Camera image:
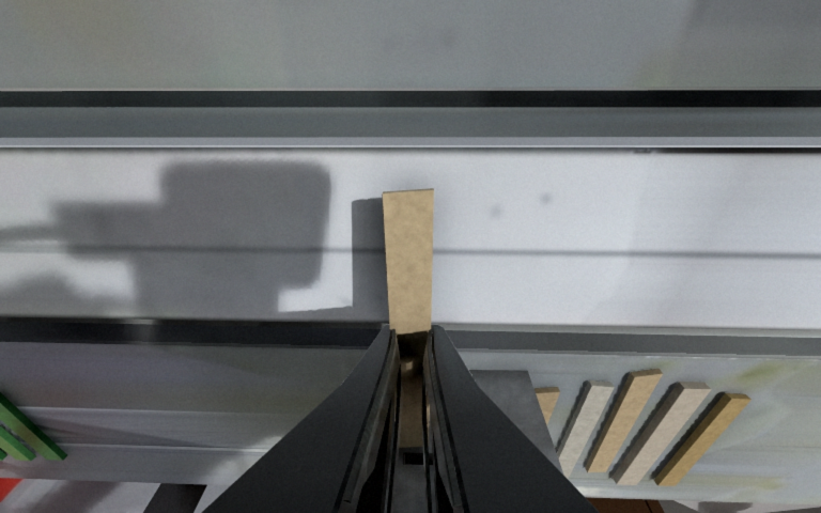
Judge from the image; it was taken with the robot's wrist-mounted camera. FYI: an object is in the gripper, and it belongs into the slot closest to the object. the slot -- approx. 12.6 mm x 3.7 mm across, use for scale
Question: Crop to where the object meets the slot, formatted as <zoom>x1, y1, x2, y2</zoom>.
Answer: <zoom>290, 310, 460, 480</zoom>
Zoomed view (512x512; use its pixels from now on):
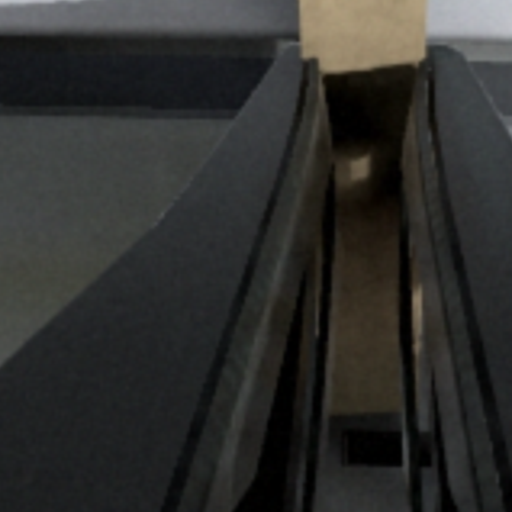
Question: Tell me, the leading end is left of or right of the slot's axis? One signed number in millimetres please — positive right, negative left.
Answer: -3.3
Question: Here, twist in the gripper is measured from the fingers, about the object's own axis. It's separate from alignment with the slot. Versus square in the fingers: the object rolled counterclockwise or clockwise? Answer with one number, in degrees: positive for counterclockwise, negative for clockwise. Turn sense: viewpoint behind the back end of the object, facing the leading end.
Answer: -1
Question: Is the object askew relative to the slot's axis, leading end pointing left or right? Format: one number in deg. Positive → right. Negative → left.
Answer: 0
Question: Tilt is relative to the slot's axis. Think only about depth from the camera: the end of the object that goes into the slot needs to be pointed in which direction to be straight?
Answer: Away from the camera
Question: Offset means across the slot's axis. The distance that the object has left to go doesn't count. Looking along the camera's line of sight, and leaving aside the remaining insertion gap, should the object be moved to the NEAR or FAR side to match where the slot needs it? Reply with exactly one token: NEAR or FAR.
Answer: NEAR
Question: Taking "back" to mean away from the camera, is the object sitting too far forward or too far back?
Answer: too far back
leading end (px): (370, 404)
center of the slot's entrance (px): (398, 448)
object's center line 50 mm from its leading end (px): (360, 48)
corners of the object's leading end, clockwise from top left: (322, 392), (418, 393), (418, 417), (320, 415)
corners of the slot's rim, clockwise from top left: (346, 430), (451, 432), (453, 466), (344, 464)
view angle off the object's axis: 38 deg
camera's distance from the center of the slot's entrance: 13.2 cm
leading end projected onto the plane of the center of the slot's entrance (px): (370, 416)
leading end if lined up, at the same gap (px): (398, 437)
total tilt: 10 deg
